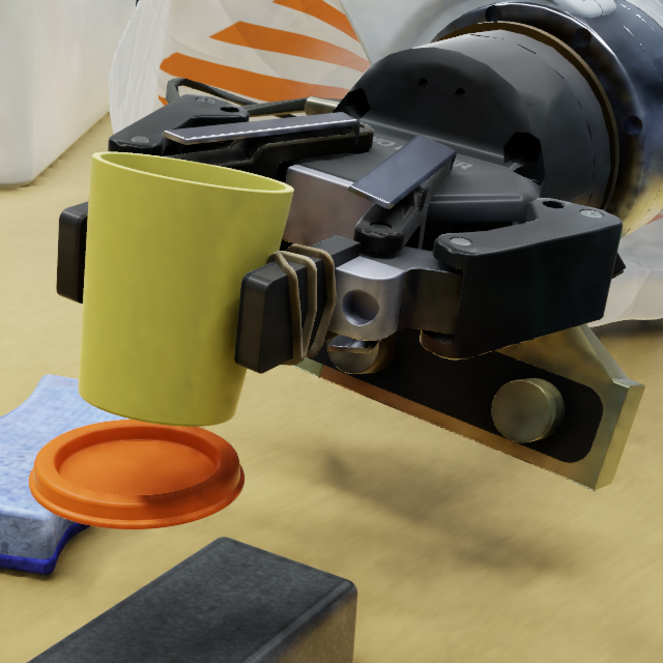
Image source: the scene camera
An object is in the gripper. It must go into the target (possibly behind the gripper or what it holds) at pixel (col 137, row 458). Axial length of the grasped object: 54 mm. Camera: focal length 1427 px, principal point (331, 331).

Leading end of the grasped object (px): (156, 403)
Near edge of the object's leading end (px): (159, 425)
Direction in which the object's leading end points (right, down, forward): [-0.18, 0.96, 0.19]
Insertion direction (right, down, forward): [-0.05, 0.94, 0.34]
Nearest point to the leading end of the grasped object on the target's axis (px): (137, 380)
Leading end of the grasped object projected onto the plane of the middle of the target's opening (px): (156, 483)

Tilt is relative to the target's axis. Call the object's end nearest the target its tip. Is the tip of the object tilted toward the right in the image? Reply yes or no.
no

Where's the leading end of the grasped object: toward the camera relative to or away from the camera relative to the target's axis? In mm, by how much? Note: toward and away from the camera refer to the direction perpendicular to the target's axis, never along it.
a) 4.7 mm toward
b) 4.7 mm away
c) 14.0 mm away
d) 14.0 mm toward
d

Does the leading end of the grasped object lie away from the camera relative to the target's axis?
No

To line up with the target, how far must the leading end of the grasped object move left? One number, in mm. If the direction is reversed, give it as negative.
4.5

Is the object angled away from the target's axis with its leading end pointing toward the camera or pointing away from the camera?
Toward

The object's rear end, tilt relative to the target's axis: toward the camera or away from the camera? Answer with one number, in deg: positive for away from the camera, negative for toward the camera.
8
